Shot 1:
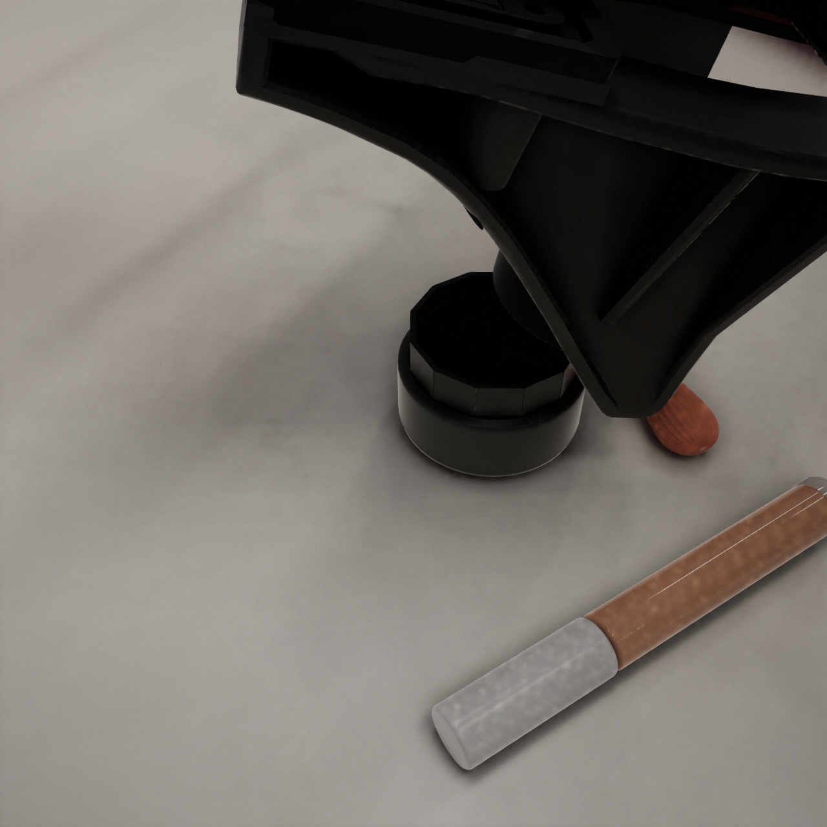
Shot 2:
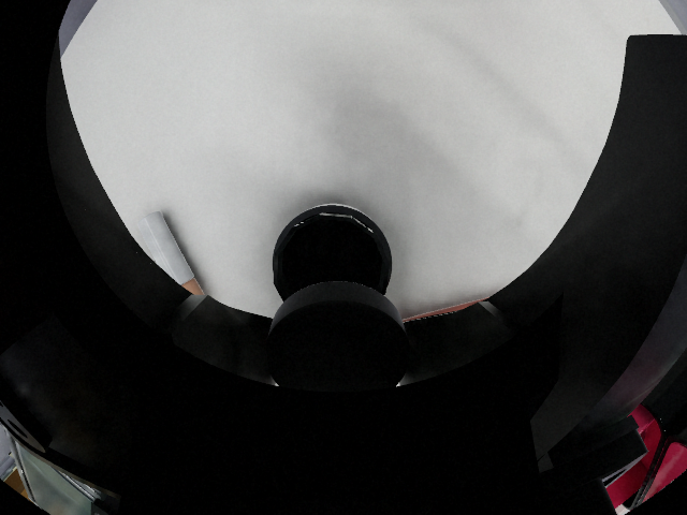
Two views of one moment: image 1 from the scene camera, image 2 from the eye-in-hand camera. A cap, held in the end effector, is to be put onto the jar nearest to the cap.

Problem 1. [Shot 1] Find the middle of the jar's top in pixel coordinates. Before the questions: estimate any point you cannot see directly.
(495,326)

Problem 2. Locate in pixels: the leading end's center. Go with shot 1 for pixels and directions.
(590,296)

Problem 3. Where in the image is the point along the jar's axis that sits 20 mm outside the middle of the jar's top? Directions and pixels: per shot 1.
(501,259)

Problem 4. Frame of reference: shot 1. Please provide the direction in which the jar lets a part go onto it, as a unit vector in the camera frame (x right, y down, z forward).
[0.00, 0.67, 0.74]

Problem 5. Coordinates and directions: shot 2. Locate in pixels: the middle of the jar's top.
(330,274)

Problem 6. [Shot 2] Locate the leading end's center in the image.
(337,339)

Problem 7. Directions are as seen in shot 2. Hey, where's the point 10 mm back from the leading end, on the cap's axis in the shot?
(337,358)

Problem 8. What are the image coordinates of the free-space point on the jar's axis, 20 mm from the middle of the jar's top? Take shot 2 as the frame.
(327,292)

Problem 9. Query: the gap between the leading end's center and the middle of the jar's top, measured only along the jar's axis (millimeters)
5.7

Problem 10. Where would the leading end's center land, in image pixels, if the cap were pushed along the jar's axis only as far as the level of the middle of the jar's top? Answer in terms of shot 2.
(337,332)

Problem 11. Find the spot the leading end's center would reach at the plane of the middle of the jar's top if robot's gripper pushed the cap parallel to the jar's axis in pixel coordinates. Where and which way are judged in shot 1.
(587,314)

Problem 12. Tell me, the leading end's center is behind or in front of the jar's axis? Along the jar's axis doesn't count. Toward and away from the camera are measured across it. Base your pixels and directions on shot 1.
Behind

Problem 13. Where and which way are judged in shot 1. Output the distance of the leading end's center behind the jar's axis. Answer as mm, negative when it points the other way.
8.2

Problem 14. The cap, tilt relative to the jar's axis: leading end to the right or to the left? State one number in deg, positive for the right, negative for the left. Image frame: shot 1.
-10

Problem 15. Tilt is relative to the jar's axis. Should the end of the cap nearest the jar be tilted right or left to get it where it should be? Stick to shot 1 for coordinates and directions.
right

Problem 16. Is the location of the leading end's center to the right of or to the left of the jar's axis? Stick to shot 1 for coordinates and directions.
Right

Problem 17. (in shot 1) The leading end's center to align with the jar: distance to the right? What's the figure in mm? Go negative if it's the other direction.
-21.0

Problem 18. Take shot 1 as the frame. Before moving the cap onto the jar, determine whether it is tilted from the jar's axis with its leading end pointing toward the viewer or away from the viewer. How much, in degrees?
4 deg toward

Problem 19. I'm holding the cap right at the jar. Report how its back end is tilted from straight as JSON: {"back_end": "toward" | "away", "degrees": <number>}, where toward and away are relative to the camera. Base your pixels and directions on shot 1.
{"back_end": "away", "degrees": 4}

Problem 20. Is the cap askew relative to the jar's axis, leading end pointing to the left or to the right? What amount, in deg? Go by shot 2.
2 deg left

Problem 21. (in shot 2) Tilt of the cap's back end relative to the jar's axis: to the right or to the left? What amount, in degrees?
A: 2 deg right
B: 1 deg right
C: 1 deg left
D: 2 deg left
A
